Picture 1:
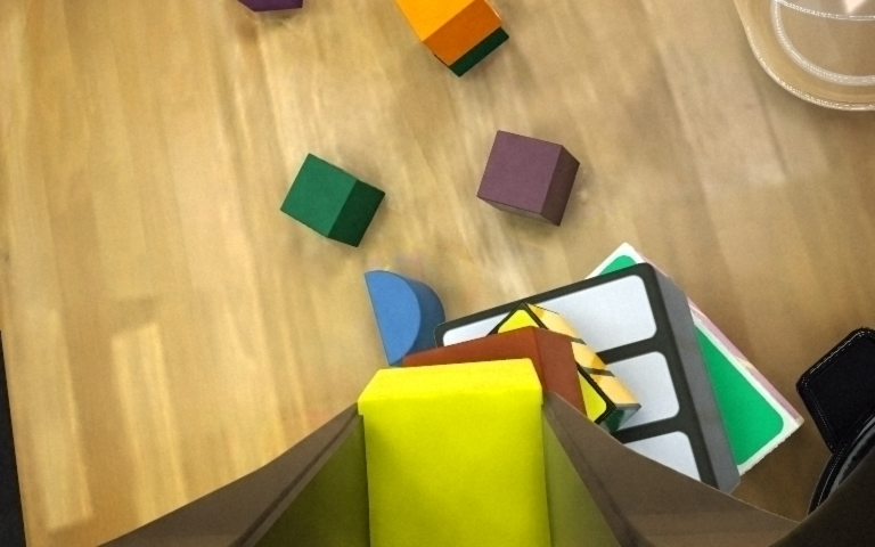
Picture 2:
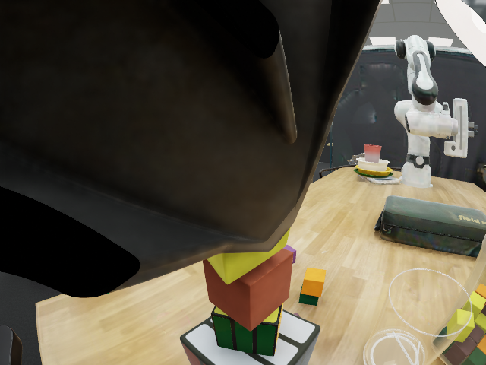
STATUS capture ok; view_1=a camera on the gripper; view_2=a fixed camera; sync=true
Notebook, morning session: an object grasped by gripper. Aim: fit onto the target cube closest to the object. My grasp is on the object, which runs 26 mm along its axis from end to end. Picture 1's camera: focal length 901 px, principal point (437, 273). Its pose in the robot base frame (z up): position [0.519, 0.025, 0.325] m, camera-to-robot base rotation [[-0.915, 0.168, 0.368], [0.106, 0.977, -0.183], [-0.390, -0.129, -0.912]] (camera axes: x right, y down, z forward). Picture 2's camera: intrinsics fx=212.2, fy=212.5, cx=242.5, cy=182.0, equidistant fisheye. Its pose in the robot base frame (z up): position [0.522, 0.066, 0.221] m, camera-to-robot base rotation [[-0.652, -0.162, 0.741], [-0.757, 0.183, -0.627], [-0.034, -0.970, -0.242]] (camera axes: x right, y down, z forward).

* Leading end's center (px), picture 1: (460, 439)
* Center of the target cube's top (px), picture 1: (478, 412)
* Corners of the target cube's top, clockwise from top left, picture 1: (399, 356), (532, 323), (564, 474), (425, 499)
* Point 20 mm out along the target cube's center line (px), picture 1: (433, 414)
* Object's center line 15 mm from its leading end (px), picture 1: (458, 462)
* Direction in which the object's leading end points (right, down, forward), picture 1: [0.05, -0.05, 1.00]
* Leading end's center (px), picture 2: (236, 241)
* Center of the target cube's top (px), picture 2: (247, 254)
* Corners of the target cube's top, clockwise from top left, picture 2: (200, 255), (246, 232), (294, 251), (249, 286)
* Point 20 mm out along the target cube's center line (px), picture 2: (246, 205)
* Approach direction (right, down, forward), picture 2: [0.03, 0.97, 0.24]
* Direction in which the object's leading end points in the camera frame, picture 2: [0.00, 0.80, 0.60]
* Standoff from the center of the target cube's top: 7.2 mm
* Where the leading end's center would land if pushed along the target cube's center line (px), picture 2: (237, 257)
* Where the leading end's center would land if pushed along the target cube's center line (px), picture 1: (475, 438)
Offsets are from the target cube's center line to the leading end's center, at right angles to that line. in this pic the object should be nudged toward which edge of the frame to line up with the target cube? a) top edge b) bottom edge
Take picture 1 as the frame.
a
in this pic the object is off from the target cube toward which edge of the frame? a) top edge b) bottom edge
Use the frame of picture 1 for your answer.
b
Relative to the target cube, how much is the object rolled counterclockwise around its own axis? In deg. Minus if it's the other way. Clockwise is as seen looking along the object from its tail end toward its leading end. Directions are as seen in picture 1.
-9
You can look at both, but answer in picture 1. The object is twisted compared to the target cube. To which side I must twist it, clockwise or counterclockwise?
Counterclockwise
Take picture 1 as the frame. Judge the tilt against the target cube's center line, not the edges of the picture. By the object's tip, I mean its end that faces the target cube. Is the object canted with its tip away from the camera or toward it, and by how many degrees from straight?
Tip away from the camera, 19°
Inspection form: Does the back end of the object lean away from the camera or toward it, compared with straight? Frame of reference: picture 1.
The back end leans 19° toward the camera.
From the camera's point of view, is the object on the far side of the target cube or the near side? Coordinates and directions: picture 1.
The far side
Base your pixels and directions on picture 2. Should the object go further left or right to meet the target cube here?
right
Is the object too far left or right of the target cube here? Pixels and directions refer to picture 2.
left
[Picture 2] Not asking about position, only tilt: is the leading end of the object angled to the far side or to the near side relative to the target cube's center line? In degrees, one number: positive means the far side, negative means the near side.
+23
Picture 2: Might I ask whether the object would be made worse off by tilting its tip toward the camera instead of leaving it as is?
No
